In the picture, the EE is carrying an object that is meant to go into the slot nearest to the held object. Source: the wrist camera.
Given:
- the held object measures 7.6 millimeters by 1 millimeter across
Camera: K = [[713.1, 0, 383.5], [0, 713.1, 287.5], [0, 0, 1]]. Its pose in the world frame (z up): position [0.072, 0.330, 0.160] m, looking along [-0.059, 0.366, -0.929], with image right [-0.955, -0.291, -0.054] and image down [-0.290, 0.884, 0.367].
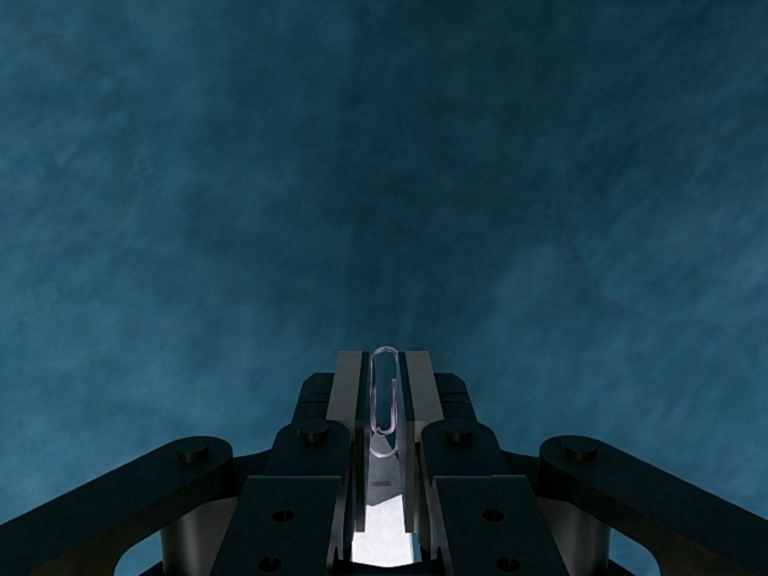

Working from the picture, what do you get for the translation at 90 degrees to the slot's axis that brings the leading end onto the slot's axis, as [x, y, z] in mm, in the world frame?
[2.0, 0.8, 5.0]
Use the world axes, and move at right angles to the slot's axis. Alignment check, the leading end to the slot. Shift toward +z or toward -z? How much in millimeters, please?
+z, 5.0 mm
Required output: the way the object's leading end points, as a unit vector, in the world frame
[-0.29, 0.96, 0.00]
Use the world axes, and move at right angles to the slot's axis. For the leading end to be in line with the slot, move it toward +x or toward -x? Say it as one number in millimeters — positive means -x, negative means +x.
-2.0
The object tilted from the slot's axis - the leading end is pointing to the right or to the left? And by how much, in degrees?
left, 5°
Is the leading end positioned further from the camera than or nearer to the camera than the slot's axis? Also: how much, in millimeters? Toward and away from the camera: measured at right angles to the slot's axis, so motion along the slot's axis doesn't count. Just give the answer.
further, 4.6 mm
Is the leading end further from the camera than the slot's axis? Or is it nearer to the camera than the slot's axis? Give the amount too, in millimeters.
further, 4.6 mm
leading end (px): [383, 457]
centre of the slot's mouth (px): [374, 484]
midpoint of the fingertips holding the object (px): [384, 405]
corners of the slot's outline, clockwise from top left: [356, 482], [393, 480], [392, 485], [355, 487]
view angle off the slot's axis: 54°
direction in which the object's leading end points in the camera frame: [0.00, 0.93, 0.37]
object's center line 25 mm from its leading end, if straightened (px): [373, 362]
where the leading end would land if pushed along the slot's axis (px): [385, 470]
